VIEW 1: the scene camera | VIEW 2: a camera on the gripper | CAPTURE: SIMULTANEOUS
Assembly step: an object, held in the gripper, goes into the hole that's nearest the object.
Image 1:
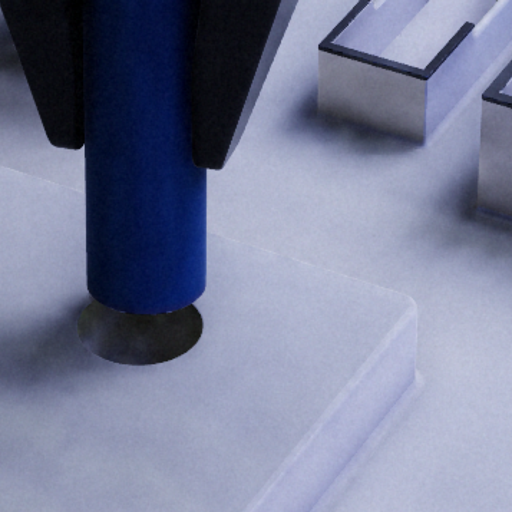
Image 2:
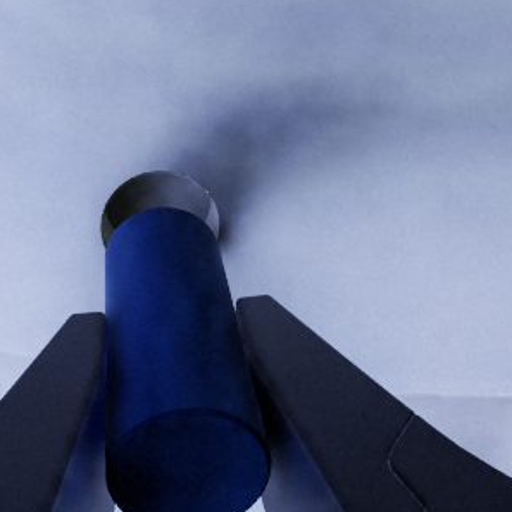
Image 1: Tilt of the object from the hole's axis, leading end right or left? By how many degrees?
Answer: left, 1 degree

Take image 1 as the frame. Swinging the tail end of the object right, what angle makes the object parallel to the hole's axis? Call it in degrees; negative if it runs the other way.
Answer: -1

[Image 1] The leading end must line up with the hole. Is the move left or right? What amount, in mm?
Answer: left, 1.0 mm

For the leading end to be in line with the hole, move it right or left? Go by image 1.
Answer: left

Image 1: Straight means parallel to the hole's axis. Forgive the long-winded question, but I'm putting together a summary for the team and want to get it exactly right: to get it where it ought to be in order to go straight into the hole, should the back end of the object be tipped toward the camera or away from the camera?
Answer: Toward

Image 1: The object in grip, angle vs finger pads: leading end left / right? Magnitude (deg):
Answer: right, 1 degree

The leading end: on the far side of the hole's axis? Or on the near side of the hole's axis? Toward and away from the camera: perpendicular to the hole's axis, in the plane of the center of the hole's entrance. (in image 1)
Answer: far side

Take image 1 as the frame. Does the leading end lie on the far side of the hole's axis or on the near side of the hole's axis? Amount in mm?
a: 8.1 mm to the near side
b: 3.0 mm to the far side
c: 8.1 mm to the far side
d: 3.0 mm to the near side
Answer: b
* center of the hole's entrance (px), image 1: [140, 325]
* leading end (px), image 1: [146, 286]
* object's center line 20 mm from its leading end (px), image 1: [145, 156]
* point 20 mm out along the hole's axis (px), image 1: [137, 205]
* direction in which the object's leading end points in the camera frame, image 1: [0.01, 0.85, 0.52]
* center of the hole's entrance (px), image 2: [160, 227]
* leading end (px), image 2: [162, 257]
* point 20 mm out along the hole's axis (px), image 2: [164, 277]
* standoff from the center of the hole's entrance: 4.4 mm
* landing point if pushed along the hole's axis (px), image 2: [161, 247]
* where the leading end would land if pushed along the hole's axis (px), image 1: [147, 311]

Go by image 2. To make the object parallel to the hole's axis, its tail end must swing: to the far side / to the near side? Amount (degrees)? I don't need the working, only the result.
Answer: near side, 6 degrees

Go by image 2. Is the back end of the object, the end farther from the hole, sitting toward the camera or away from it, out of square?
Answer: Away from it

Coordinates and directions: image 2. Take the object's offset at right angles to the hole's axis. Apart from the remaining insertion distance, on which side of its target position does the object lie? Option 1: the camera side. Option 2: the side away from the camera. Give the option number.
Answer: 2
